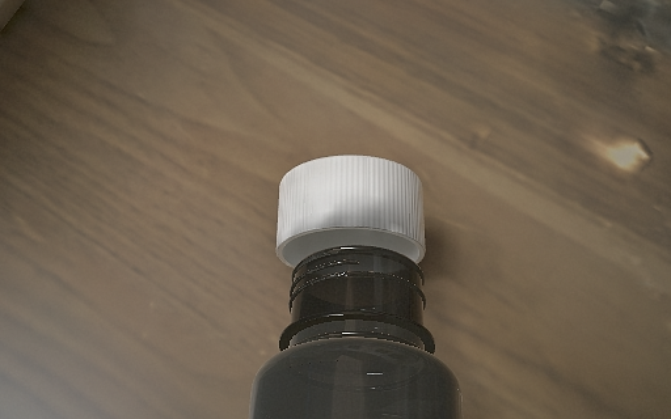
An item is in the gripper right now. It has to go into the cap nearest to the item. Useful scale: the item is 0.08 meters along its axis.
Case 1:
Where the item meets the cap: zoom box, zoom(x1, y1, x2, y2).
zoom(210, 99, 530, 419)
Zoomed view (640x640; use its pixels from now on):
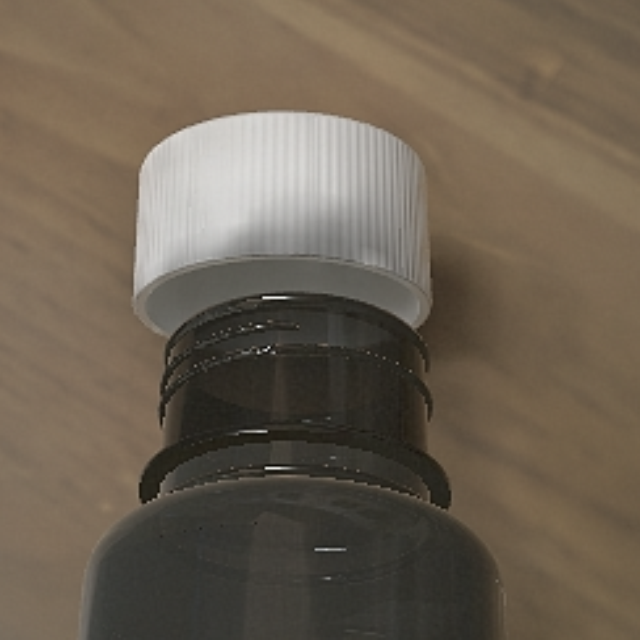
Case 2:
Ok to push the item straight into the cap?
Not yet. Swing the item's tail end 10° to the far side, pivoting on its leading end. Shift the item 1.8 mm left and 1.6 mm to the near side. Then slide it straight in.
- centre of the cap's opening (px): (282, 310)
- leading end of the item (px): (296, 357)
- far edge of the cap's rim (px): (282, 355)
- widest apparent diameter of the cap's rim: 272 px
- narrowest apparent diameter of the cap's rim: 95 px
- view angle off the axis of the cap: 69°
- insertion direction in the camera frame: [0.01, -0.91, 0.41]
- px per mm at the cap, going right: 8.1
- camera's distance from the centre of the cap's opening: 18.3 cm
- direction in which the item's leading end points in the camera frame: [0.03, -0.82, 0.57]
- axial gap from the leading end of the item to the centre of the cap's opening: 5.5 mm
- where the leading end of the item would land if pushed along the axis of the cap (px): (296, 315)
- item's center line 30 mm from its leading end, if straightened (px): (296, 606)
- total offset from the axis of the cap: 2.4 mm
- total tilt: 10°
